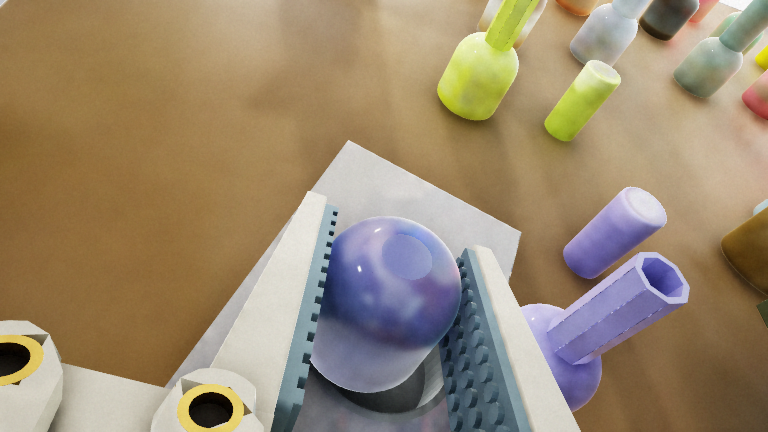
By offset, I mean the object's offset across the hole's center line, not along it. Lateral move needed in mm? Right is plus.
6.3 mm
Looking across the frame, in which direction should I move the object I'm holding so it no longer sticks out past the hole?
To the right.
